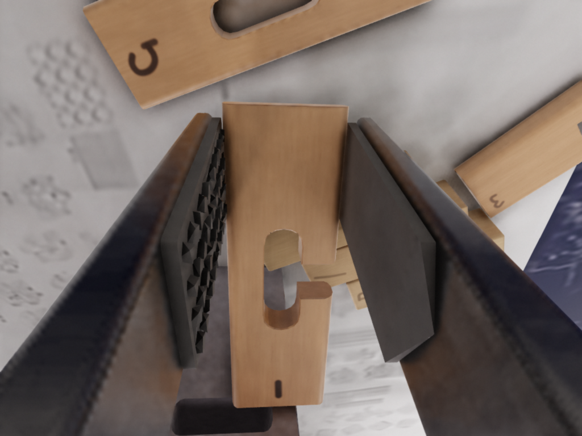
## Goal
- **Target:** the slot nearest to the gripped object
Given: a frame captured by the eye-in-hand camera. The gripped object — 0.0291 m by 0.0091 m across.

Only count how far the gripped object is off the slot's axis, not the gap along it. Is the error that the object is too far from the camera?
Yes

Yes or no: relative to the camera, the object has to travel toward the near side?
Yes

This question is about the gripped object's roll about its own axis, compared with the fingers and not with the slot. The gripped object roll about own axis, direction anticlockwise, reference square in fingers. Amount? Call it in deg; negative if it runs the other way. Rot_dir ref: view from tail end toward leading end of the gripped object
1

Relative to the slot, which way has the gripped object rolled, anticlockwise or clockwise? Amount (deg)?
clockwise, 2°

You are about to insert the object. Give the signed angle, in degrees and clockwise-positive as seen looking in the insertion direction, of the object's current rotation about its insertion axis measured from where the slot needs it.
+2°

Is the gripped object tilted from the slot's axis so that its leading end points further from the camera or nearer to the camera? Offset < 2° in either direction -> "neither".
nearer

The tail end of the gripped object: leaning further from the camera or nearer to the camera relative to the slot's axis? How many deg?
further, 15°

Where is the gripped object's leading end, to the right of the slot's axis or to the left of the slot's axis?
right

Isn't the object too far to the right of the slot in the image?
Yes

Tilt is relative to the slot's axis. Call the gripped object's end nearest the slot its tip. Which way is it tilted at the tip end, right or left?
right
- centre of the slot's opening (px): (223, 415)
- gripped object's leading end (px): (278, 395)
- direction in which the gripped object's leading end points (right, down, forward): [-0.03, 0.93, 0.36]
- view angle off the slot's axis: 24°
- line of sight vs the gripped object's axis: 42°
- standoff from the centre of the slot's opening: 3 mm
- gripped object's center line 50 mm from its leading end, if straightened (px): (302, 291)
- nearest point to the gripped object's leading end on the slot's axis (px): (223, 410)
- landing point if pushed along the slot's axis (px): (277, 400)
